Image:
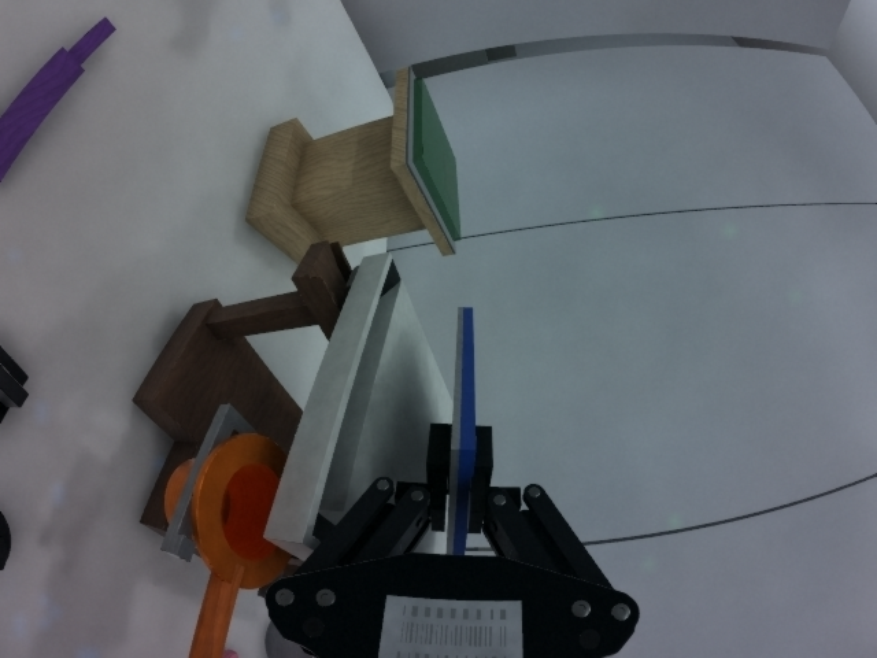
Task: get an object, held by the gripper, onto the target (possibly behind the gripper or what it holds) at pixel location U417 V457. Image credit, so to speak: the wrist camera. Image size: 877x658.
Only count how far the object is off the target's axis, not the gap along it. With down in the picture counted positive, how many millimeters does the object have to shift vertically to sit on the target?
-1 mm

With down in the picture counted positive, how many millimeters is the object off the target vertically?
1 mm

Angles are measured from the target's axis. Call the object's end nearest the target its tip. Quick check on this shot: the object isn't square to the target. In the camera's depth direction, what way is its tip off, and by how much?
Toward the camera, 14°

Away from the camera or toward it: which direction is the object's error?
Toward the camera.

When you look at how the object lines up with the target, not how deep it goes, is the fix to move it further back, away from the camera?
Yes

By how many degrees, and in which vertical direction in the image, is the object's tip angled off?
5° up

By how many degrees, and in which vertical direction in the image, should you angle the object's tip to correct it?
5° down
